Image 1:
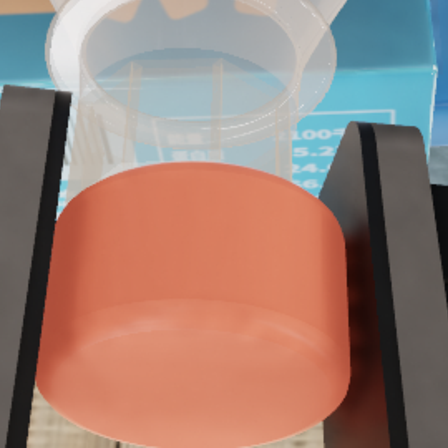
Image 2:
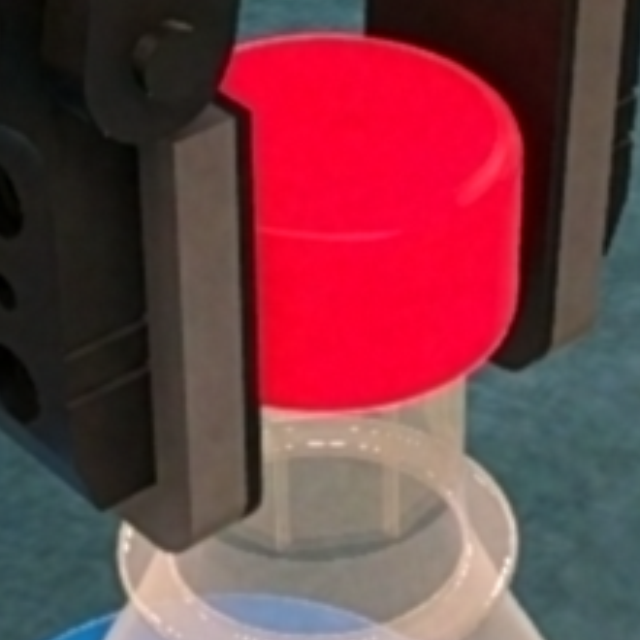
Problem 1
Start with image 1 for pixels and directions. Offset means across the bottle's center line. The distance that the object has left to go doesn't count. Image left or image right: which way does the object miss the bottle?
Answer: Image right
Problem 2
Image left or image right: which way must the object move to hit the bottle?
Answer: Image left
